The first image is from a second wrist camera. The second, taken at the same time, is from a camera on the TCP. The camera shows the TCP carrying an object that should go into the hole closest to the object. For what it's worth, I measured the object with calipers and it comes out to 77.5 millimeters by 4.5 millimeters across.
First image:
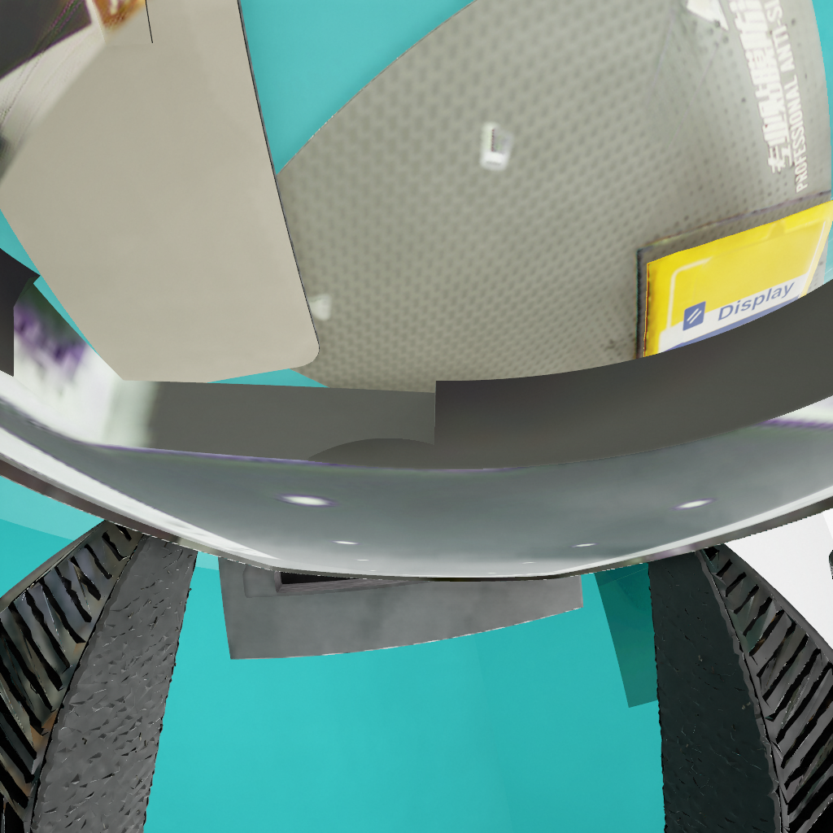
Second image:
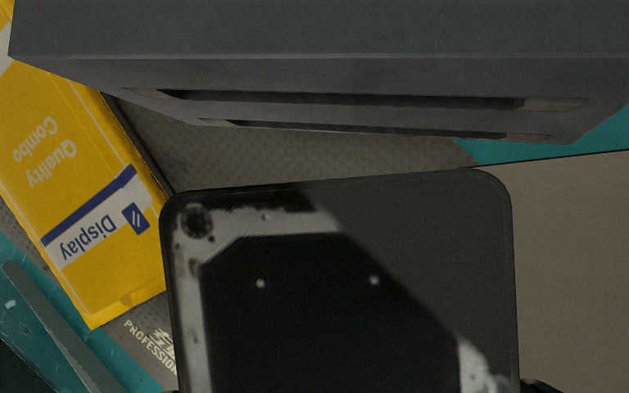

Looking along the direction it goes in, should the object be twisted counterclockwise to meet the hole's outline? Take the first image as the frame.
Yes.
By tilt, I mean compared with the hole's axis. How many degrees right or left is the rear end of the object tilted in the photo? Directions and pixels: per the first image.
10° left.
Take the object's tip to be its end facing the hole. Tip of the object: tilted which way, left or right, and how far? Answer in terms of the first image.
10° to the right
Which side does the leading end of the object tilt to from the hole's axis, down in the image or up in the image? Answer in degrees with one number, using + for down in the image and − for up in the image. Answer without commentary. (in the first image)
9
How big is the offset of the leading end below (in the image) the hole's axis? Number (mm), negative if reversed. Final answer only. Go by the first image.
-0.3
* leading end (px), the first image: (415, 572)
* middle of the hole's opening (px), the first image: (408, 567)
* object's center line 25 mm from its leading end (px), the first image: (420, 566)
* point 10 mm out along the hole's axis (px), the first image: (415, 570)
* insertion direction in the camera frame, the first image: [-0.22, 0.24, 0.95]
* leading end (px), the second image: (320, 179)
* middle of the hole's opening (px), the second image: (321, 98)
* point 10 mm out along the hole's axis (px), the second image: (316, 143)
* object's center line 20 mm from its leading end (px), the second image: (328, 268)
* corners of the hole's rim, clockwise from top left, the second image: (154, 89), (528, 98), (521, 110), (177, 99)
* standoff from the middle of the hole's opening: 17.8 mm
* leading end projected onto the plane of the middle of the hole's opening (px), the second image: (329, 99)
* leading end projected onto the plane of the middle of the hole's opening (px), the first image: (402, 566)
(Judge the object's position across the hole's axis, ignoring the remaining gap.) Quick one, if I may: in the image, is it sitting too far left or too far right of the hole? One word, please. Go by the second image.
right
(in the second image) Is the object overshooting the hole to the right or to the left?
right
